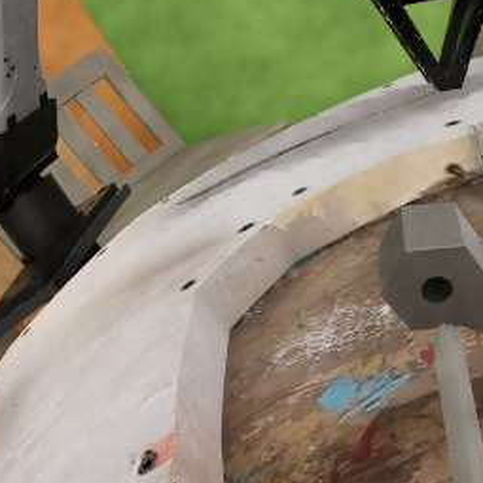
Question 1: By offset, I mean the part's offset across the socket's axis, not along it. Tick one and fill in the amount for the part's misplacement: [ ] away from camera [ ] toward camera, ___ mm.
Toward camera, 2.6 mm
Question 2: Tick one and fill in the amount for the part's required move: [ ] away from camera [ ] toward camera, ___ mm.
Away from camera, 2.6 mm
